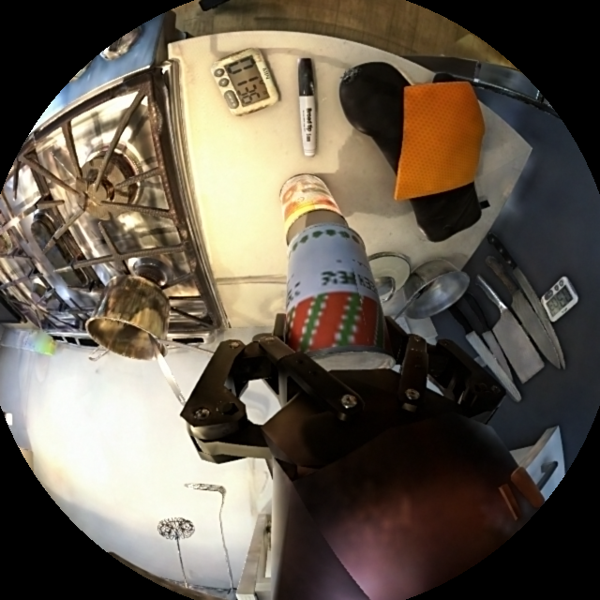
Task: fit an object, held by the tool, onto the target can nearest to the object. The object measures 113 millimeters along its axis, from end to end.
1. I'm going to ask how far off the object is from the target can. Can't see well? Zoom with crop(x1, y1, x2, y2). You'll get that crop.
crop(100, 120, 400, 420)
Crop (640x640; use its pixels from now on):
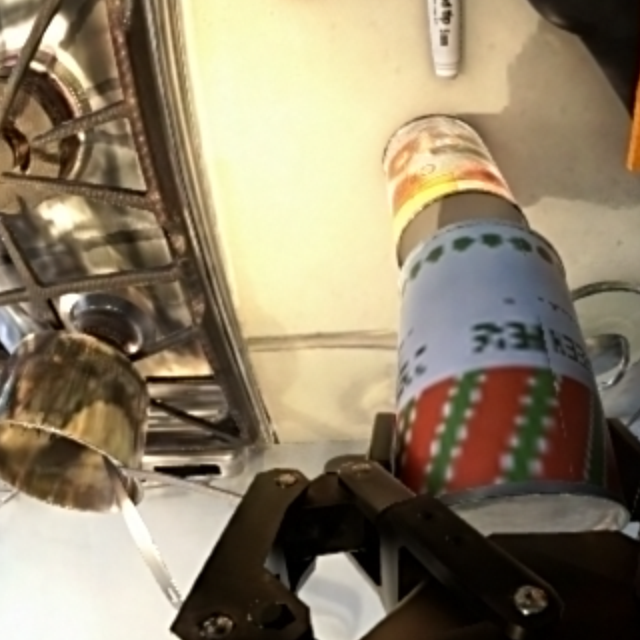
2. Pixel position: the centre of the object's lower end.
(482, 288)
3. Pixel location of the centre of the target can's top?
(465, 249)
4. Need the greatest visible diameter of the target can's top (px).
138 px
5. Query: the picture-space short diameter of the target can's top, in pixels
106 px
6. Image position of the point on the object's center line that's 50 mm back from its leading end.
(493, 376)
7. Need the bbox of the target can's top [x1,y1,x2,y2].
[395, 190, 531, 299]
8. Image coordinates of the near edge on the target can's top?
(446, 194)
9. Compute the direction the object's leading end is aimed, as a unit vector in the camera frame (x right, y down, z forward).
[0.00, -0.80, 0.60]
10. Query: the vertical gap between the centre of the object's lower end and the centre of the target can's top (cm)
4.89 cm
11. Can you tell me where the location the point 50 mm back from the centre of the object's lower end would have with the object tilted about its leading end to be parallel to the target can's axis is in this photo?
(510, 377)
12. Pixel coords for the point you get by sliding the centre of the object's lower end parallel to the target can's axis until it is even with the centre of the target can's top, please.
(461, 226)
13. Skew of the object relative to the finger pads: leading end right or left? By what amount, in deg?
0°
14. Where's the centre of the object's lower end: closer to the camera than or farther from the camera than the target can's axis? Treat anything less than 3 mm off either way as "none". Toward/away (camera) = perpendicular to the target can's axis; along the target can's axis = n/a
Closer
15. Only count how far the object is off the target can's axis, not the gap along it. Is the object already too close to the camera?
Yes
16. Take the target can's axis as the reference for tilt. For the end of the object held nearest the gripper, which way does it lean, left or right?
left
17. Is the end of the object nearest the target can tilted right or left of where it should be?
right
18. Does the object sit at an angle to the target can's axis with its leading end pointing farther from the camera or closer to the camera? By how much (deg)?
Farther, 3°
